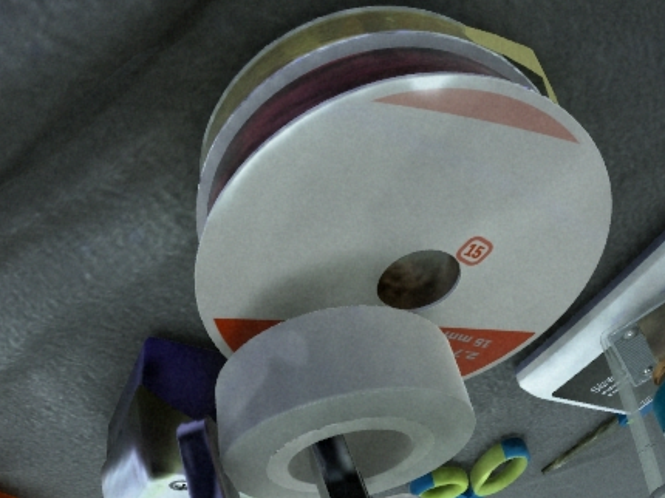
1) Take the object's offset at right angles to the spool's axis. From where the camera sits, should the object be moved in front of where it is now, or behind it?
in front

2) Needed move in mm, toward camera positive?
9.9 mm

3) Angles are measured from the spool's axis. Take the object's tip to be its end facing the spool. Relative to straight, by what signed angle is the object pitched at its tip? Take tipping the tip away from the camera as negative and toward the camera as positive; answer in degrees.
+2°

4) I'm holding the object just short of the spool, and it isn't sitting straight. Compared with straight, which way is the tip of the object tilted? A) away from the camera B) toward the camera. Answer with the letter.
B

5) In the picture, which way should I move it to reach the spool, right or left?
right

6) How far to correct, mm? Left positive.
-24.9 mm
